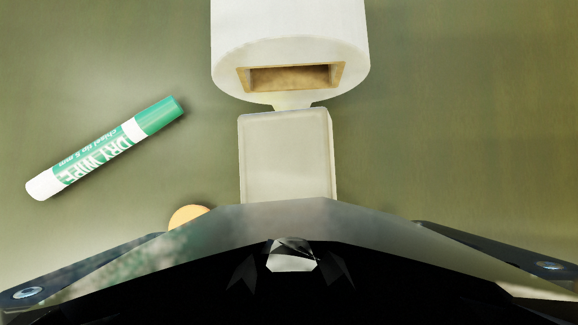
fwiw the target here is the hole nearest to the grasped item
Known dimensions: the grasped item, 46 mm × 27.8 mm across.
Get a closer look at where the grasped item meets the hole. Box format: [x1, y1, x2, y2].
[180, 0, 410, 230]
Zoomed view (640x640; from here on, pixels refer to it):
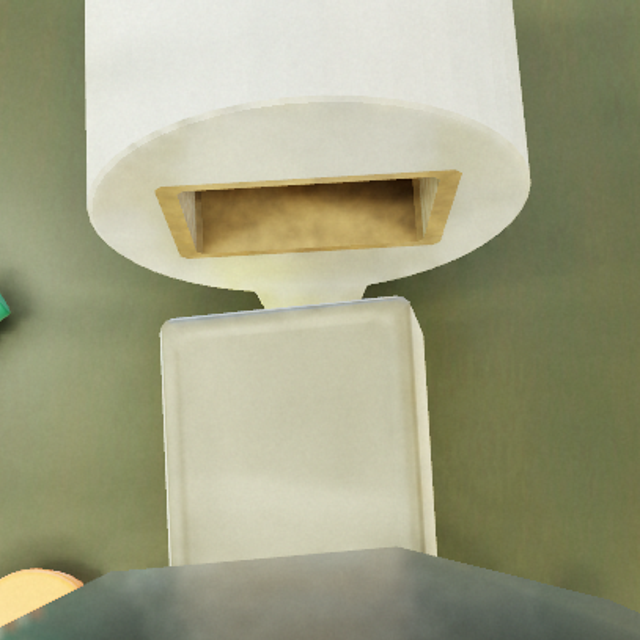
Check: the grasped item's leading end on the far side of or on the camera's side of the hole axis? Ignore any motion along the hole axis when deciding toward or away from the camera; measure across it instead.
Far side
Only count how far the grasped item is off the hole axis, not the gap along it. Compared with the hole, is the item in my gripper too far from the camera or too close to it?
It's too far from the camera.
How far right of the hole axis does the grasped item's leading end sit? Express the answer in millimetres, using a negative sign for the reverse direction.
-3
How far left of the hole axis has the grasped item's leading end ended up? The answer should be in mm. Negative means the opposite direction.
3
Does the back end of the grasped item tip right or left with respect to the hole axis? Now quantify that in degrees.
0°
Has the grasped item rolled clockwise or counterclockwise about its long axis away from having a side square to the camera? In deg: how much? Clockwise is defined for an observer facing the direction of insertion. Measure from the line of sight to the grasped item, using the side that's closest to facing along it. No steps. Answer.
12° counterclockwise
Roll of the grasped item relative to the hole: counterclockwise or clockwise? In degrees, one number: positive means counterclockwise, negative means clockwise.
11
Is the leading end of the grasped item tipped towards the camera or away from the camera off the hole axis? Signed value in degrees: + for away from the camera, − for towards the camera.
-6
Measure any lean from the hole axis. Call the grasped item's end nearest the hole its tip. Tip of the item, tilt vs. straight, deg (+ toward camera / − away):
6°
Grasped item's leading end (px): (296, 321)
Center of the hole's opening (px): (309, 218)
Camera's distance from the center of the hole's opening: 18.2 cm
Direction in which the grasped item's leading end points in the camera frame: [-0.05, -1.00, 0.07]
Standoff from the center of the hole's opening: 20 mm
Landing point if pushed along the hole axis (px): (291, 225)
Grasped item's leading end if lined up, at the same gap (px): (314, 316)
